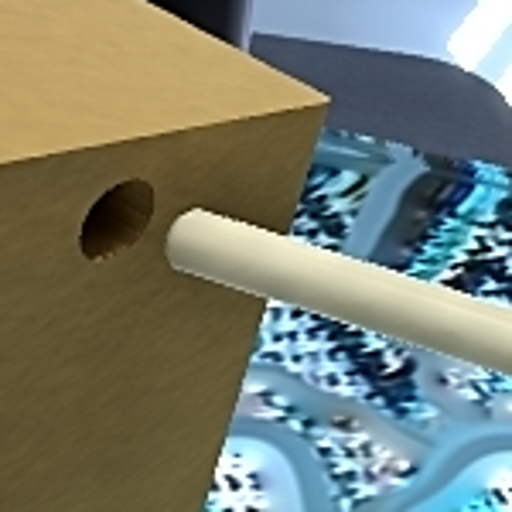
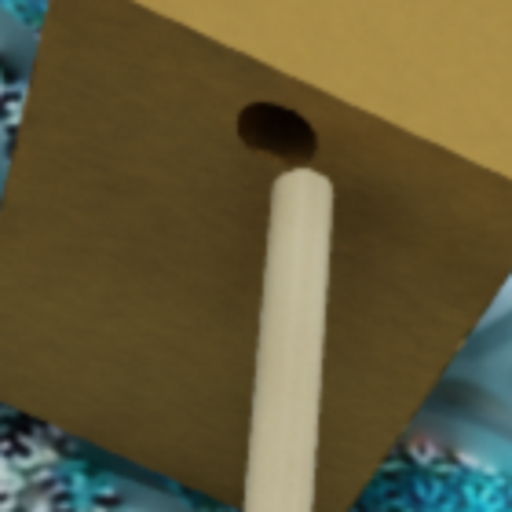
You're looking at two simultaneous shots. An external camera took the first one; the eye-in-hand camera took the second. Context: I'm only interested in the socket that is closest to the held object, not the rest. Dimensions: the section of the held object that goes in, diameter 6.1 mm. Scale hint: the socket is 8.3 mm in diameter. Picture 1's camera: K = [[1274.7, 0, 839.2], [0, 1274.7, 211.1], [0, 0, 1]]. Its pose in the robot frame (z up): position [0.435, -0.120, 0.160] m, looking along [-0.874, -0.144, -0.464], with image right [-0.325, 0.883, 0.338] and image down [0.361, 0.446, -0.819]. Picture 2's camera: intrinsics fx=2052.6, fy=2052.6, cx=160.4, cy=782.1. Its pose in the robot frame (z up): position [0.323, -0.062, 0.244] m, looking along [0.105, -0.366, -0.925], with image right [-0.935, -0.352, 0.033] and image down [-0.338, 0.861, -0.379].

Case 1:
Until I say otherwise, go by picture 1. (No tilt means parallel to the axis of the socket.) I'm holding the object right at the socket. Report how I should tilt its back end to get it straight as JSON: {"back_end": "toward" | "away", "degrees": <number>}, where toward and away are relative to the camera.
{"back_end": "toward", "degrees": 11}
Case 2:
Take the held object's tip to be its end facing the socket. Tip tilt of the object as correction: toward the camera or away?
As correction, the tip should be tilted 11° away from the camera.
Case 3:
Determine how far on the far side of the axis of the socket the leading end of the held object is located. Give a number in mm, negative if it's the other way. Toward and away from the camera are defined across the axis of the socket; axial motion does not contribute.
4
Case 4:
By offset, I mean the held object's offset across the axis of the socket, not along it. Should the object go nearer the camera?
Yes
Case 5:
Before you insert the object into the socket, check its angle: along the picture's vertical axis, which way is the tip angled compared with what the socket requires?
Down
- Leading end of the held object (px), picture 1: (176, 235)
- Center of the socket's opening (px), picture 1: (118, 220)
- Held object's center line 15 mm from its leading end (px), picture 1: (331, 284)
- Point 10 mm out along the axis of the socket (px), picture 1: (207, 269)
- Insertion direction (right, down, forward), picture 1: [-0.88, -0.45, 0.14]
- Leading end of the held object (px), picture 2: (303, 182)
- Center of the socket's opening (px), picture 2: (276, 134)
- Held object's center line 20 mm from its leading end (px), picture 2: (290, 351)
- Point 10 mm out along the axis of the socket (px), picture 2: (242, 211)
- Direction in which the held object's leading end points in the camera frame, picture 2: [0.09, -0.91, 0.40]
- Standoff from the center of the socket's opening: 3 mm
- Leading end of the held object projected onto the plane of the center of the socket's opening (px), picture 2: (313, 159)
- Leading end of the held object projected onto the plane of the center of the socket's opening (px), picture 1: (151, 221)
